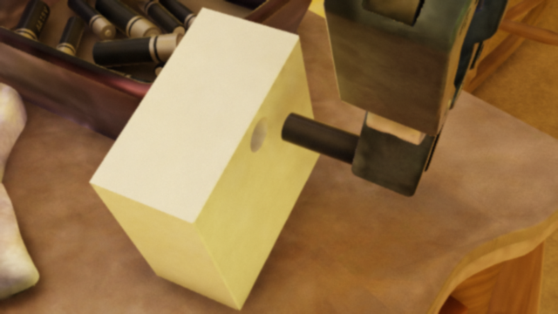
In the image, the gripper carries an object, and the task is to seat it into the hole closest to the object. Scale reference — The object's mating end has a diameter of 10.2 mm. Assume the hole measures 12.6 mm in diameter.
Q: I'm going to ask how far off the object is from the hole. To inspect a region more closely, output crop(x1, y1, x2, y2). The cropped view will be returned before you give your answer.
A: crop(240, 0, 410, 170)
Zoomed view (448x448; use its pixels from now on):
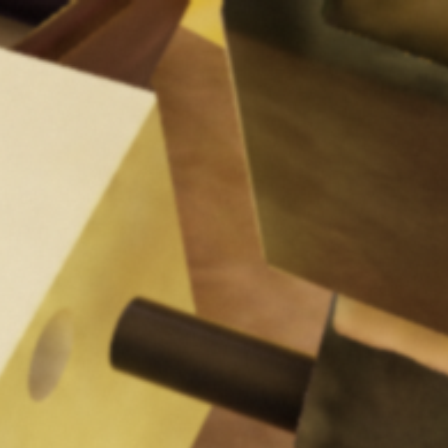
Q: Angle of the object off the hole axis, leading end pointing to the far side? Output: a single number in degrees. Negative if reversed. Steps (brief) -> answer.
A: If it were straight, the object would be seen about 71° from end-on
It's seen about 73° from end-on
Its rear end leans 73 - 71 = 2° to the far side, so its leading end points to the near side
=> -2
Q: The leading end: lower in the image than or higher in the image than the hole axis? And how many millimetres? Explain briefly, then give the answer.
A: Leading end at (123, 331), hole at (51, 355)
Gap along the axis ≈ 7.8 mm
Pushed straight in, it lands at (69, 313)
Its miss has a component of 45.0 px toward the top of the picture
Scale that way ≈ 7.79 px/mm
Offset = 45.0 / 7.79 = 5.8 mm
=> 5.8 mm higher
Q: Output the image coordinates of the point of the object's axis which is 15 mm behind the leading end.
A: (231, 369)
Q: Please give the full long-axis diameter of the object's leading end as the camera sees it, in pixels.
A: 80
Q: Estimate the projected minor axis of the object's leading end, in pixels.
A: 23
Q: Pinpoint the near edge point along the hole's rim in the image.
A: (34, 349)
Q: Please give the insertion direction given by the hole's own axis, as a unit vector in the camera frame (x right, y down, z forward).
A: [-0.89, -0.31, 0.33]
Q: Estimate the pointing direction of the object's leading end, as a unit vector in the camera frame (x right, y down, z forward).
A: [-0.90, -0.33, 0.29]
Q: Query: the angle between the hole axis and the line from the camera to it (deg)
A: 69
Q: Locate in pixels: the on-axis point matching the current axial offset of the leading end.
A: (105, 373)
